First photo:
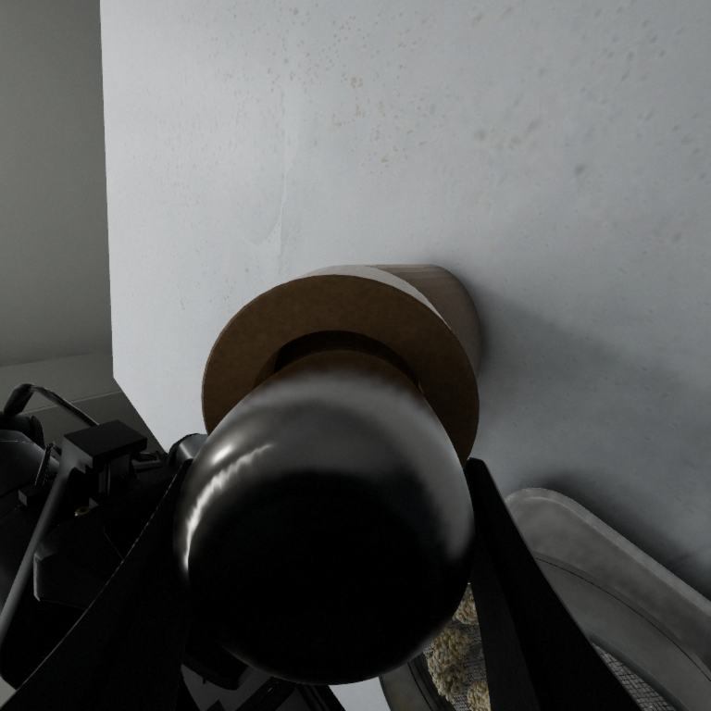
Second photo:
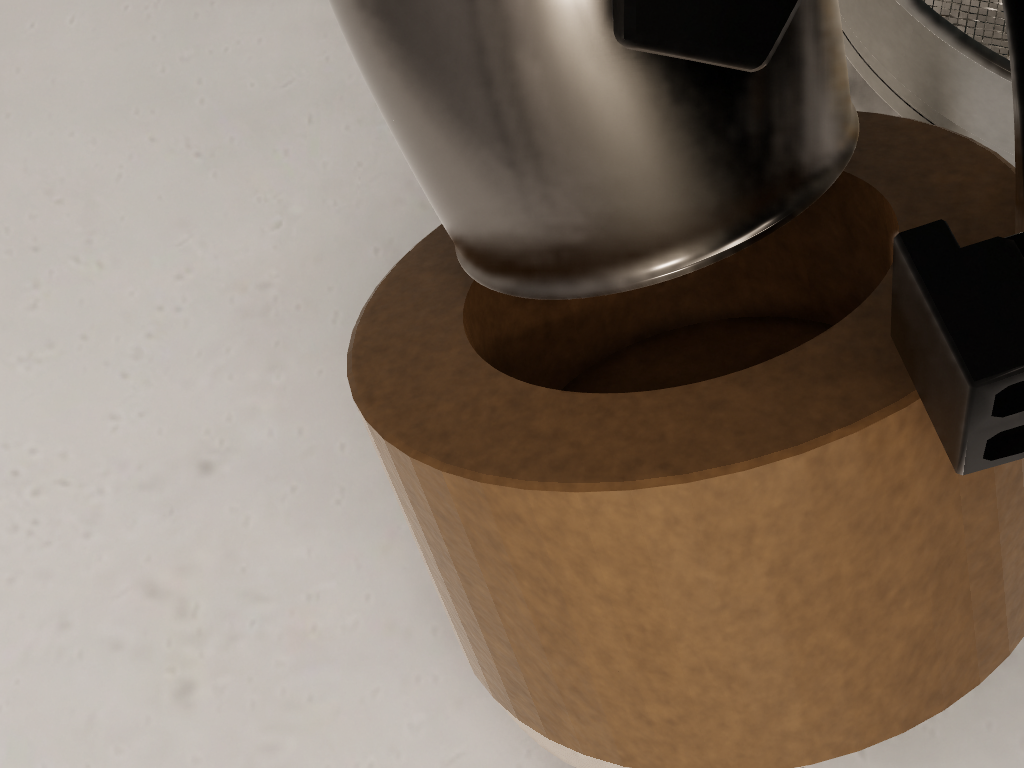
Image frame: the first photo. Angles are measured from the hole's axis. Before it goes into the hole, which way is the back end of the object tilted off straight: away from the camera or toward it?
The back end is tilted 5° toward the camera.

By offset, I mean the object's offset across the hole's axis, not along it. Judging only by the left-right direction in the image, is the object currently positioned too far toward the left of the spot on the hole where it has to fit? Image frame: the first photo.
No
